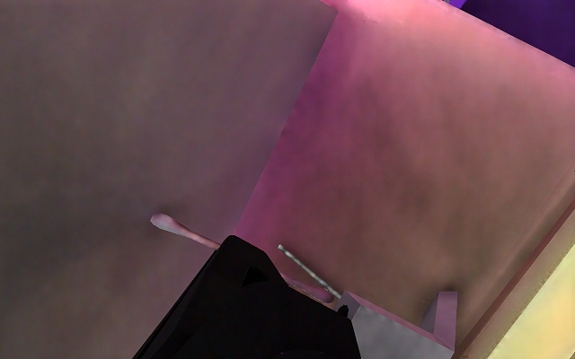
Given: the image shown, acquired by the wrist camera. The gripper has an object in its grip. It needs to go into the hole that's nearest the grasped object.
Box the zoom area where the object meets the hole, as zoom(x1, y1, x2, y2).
zoom(270, 230, 390, 350)
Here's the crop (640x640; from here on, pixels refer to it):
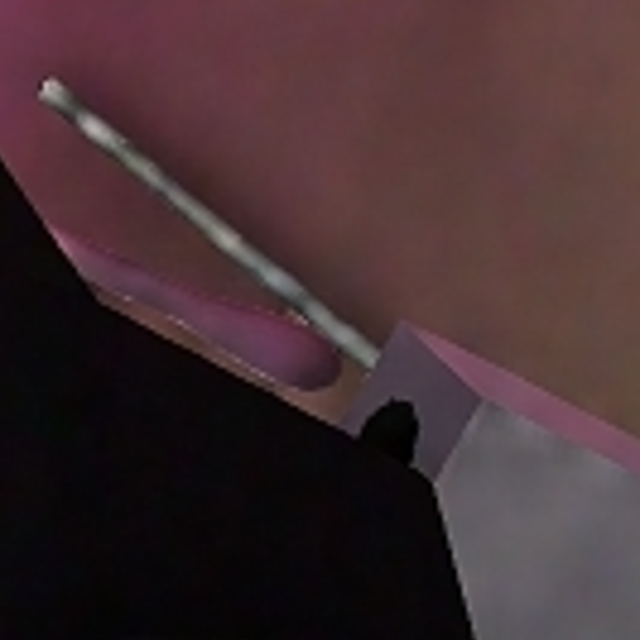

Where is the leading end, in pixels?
[335, 374]

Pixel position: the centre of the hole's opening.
[380, 455]

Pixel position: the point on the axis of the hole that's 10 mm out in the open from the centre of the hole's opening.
[250, 392]

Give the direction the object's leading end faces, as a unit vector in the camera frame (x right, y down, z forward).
[0.76, 0.44, 0.48]

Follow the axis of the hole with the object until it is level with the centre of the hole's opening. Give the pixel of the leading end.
[341, 376]

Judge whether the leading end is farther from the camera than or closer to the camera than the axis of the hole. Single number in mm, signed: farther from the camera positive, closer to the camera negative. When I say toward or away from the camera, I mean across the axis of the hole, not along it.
9

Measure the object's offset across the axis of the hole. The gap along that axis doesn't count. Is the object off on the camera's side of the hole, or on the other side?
the other side

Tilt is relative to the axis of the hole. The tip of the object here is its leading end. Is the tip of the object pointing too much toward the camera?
No

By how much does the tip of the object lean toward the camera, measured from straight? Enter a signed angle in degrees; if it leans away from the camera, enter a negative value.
-11°

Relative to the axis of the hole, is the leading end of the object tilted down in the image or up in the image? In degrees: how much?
2° up

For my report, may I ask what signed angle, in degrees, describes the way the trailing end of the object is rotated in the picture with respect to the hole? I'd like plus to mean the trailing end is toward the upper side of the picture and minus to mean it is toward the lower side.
-2°
